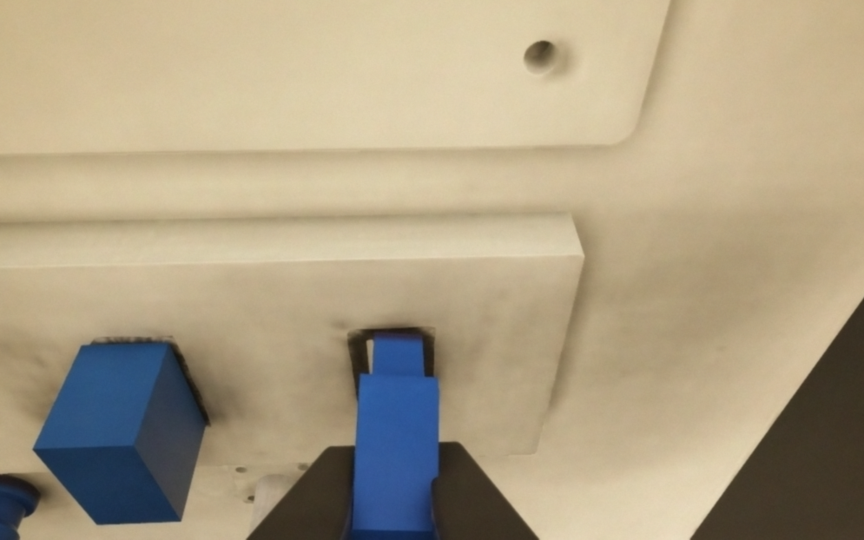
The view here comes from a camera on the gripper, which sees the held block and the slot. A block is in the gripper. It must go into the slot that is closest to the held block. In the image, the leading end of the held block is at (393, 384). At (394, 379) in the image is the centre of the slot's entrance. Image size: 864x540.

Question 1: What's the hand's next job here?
Swing the block's back end 12° away from the viewer, pivoting on its leading end. Turn it 6° anticlockwise, as seen from its back end. Move the block 4.7 mm away from the viewer. Then guide it straight in.

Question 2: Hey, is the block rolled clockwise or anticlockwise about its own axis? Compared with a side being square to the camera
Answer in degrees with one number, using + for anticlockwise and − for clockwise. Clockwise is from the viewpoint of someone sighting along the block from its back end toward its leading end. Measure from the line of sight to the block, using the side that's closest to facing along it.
-4

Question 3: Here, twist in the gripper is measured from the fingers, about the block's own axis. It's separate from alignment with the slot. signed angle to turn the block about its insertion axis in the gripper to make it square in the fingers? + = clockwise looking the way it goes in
-6°

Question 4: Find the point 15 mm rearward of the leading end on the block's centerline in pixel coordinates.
(392, 470)

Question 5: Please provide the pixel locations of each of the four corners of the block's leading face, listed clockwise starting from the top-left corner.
(374, 331), (422, 334), (409, 431), (366, 429)

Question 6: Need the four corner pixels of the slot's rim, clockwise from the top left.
(365, 339), (418, 338), (419, 414), (372, 415)

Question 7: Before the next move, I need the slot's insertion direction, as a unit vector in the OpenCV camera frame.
[-0.05, -0.69, 0.72]

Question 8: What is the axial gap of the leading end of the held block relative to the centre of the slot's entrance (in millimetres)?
4.2

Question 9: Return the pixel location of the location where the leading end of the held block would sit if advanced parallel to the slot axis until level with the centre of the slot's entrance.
(393, 360)
